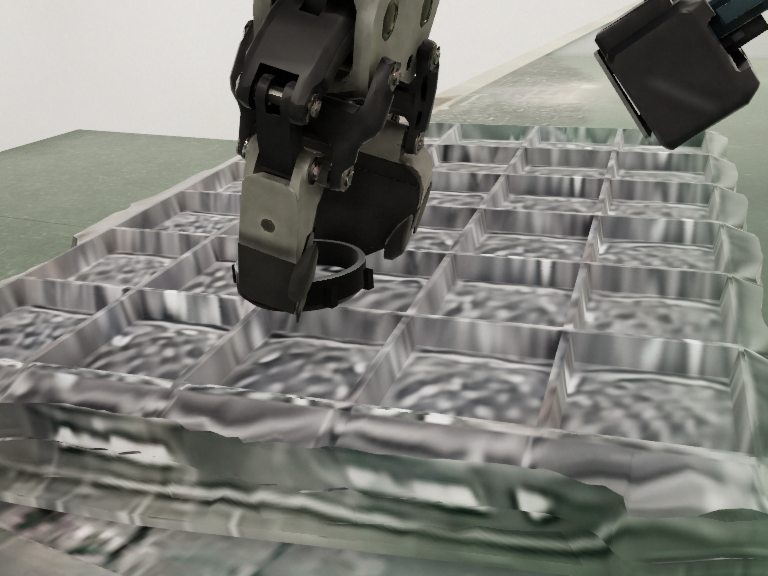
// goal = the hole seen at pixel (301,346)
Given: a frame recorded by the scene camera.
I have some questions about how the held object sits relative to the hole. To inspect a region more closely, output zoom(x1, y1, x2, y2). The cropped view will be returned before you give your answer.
zoom(40, 70, 480, 510)
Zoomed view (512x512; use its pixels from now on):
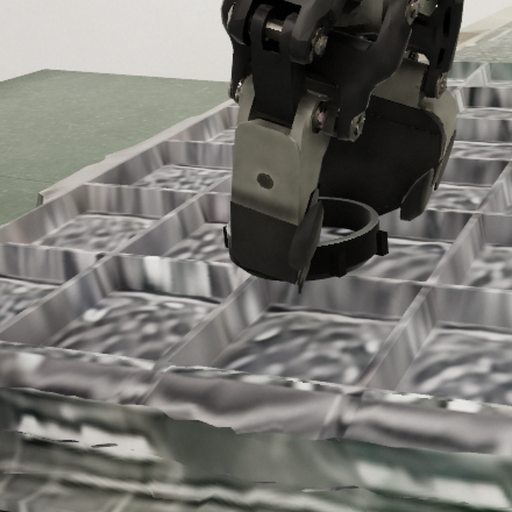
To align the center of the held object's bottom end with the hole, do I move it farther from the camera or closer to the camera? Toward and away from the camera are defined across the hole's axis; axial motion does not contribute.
Closer
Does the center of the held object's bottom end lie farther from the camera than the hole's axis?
Yes
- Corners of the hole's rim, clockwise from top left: (166, 362), (265, 270), (423, 285), (354, 386)
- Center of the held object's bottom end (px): (305, 256)
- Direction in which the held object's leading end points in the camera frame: [0.04, 0.93, 0.36]
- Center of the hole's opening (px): (304, 321)
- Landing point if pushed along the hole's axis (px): (308, 291)
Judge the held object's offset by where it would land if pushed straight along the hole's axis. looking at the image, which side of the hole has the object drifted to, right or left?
right
